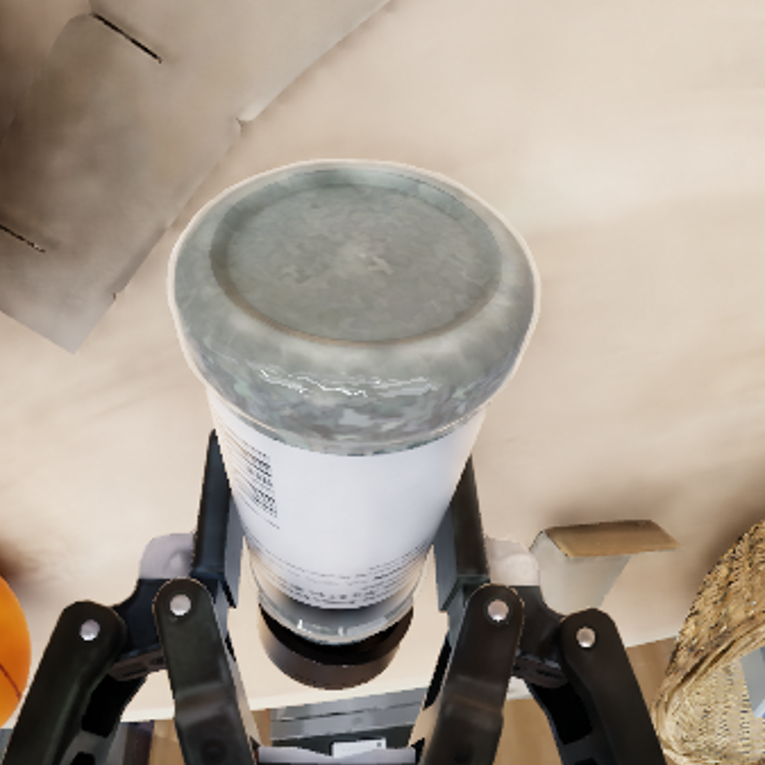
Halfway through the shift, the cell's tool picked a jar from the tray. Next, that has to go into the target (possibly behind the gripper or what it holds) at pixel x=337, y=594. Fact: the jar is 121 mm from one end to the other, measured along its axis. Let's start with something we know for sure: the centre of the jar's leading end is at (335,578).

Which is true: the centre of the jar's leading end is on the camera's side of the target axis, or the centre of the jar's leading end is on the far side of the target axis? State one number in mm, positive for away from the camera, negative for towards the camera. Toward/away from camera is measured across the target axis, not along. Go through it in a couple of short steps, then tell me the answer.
Leading end at (335,578), target at (337,594)
Gap along the axis ≈ 9.0 mm
Pushed straight in, it lands at (331,594)
Its miss has a component of 1.3 px towards the camera
Scale that way ≈ 2.66 px/mm
Offset = 1.3 / 2.66 = 0.5 mm
So: -0.5

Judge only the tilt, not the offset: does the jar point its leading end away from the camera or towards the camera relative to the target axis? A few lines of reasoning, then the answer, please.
If it were straight, the jar would be seen about 35° from end-on
It's seen about 20° from end-on
Its back end leans 35 - 20 = 15° towards the camera, so its leading end points away from the camera
So: Away

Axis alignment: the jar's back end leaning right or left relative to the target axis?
Left

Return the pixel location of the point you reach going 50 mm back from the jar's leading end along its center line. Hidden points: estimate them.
(340,500)

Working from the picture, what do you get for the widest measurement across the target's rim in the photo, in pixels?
135 px

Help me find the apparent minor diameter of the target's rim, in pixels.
110 px

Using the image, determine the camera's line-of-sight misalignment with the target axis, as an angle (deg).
33°

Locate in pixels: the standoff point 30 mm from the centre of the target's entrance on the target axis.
(352,536)

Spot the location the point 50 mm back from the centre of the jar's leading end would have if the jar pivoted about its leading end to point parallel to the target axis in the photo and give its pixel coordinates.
(364,460)

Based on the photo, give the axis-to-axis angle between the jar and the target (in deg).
15°
